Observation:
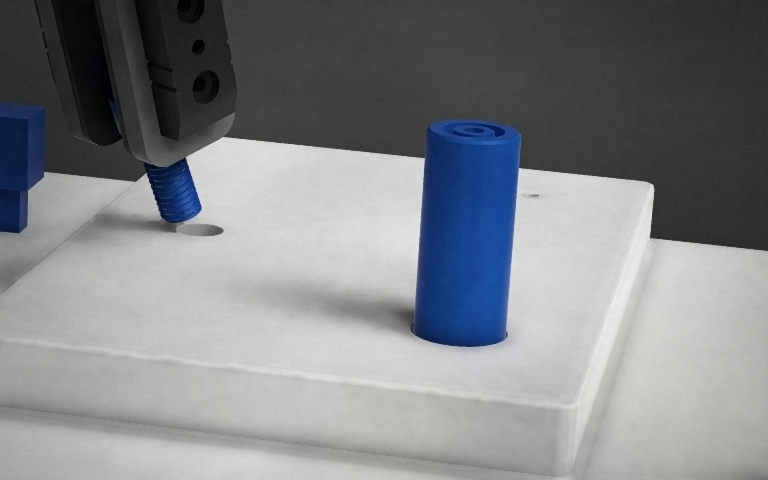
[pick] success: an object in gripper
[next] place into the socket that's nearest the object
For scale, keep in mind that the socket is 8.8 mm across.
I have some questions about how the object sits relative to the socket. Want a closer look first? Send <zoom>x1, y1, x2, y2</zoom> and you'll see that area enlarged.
<zoom>120, 130, 260, 270</zoom>
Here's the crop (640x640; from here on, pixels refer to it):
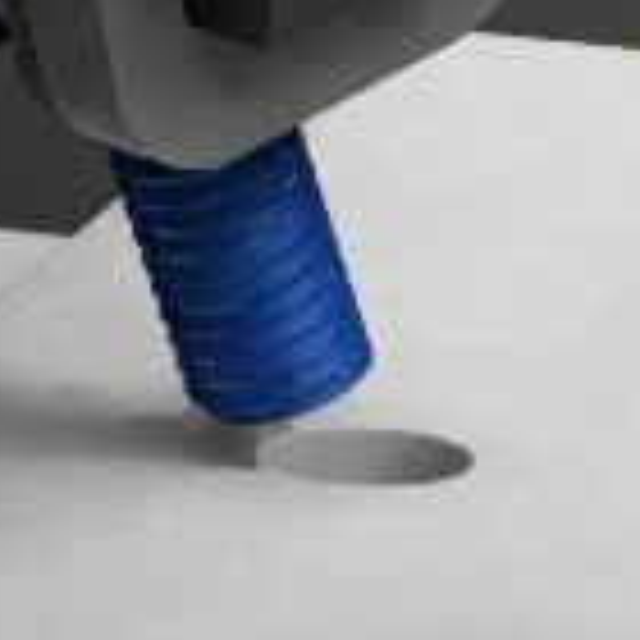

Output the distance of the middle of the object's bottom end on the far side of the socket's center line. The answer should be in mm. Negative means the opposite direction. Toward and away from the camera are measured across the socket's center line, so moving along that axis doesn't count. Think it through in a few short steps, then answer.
Leading end at [280, 374], socket at [365, 454]
Gap along the axis ≈ 3.6 mm
Pushed straight in, it lands at [277, 455]
Its miss has a component of 4.3 px towards the camera
Scale that way ≈ 6.5 px/mm
Offset = 4.3 / 6.5 = 0.7 mm
Final answer: -0.7

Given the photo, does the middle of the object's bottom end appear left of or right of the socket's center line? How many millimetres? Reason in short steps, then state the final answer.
Leading end at [280, 374], socket at [365, 454]
Gap along the axis ≈ 3.6 mm
Pushed straight in, it lands at [277, 455]
Its miss has a component of 87.9 px left
Scale that way ≈ 23.51 px/mm
Offset = 87.9 / 23.51 = 3.7 mm
Final answer: 3.7 mm left

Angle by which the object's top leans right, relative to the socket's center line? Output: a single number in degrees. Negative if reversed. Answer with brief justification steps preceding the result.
Leading end at [280, 374]
10 mm back along its center line: [215, 177]
If it were straight, that would be at [289, 147]
The difference has a component of 71.8 px left
At about 23.8 px/mm, that's 71.8 / 23.8 = 3.0 mm
Its top leans asin(3.0 / 10) = 17° that way, so its leading end points right
Final answer: -17

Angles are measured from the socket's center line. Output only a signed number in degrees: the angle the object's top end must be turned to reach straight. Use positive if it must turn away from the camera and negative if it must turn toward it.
15

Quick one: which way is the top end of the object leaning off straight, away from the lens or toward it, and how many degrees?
Toward the lens, 15°

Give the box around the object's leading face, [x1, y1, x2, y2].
[188, 321, 373, 429]

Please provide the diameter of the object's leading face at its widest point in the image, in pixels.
192

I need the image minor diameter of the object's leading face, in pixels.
93

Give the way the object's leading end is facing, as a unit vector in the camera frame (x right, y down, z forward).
[0.23, 0.82, 0.52]

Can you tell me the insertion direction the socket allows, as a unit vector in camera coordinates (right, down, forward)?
[-0.06, 0.96, 0.28]

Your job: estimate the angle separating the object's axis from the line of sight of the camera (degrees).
61
